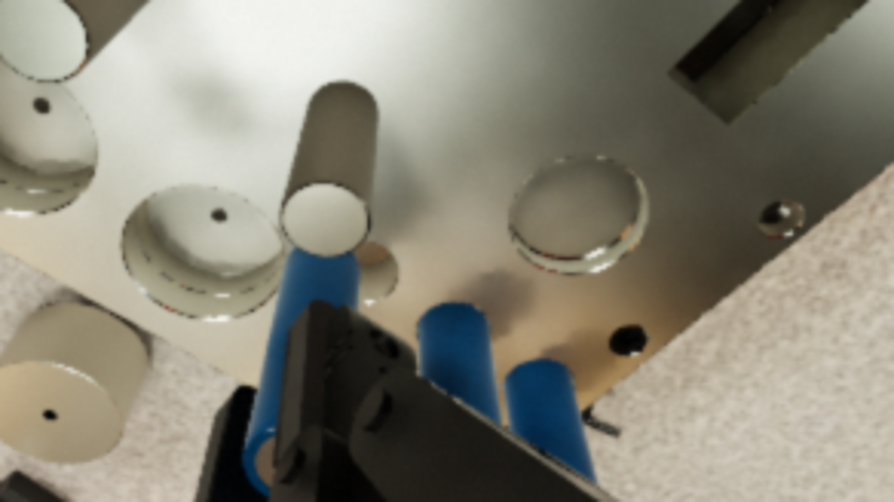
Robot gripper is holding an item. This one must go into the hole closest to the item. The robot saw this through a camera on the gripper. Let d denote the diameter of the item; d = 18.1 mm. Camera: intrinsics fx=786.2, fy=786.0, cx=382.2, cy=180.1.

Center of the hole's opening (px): (359, 272)
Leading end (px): (322, 269)
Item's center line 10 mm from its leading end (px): (319, 292)
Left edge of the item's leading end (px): (284, 265)
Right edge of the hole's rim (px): (397, 277)
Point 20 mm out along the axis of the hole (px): (354, 326)
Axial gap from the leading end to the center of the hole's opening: 3 mm
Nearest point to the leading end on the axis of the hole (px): (359, 280)
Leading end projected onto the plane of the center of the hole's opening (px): (323, 262)
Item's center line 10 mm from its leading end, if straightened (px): (318, 295)

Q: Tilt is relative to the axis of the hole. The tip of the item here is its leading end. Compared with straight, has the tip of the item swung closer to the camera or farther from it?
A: farther

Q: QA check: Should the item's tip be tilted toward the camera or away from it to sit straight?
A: The tip should be tilted 6° toward the camera.

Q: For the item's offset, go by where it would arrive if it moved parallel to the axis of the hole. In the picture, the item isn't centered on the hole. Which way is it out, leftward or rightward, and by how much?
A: Leftward, 9 mm

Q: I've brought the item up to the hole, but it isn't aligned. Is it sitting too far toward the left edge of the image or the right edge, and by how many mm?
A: The left edge, 9 mm
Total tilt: 6 deg
